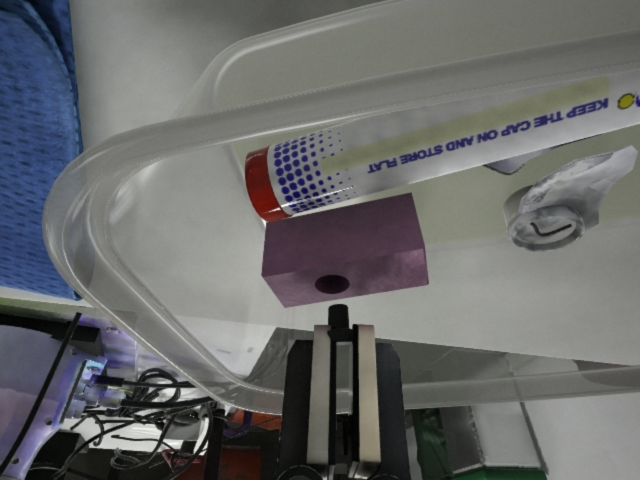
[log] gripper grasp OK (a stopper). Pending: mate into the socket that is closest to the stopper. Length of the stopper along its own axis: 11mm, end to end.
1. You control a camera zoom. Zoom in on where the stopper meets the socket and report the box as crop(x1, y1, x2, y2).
crop(280, 260, 410, 390)
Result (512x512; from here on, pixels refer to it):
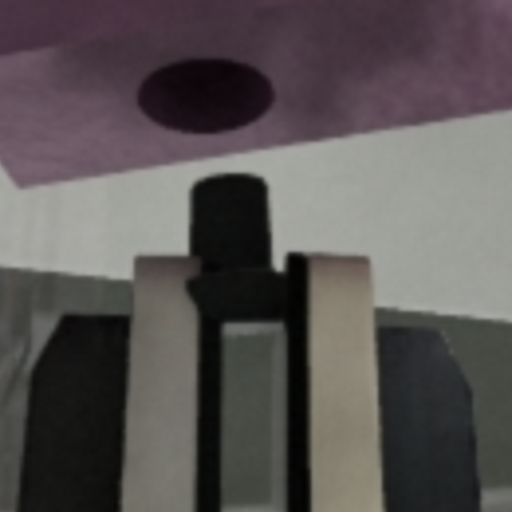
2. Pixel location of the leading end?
(228, 178)
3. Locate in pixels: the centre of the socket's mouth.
(204, 97)
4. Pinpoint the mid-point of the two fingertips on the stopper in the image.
(245, 299)
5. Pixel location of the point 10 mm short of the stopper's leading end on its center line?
(233, 312)
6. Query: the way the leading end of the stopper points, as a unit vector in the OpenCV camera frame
[-0.01, -0.92, 0.39]
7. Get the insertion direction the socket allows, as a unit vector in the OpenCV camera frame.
[-0.02, -0.77, 0.63]
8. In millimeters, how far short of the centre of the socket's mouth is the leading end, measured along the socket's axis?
7.4 mm
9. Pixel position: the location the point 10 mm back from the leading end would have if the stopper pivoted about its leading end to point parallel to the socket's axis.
(235, 301)
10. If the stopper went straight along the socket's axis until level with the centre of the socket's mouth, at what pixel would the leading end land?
(224, 96)
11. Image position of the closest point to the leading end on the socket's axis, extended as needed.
(208, 179)
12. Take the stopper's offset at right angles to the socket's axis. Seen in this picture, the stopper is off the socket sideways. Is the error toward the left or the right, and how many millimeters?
Toward the right, 1.5 mm
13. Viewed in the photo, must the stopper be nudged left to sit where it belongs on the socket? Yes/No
Yes
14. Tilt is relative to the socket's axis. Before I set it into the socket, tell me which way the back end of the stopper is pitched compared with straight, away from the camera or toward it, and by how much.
Away from the camera by 17°
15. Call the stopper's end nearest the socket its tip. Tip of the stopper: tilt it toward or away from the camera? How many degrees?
Away, 17°
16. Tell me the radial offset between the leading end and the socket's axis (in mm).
1.5
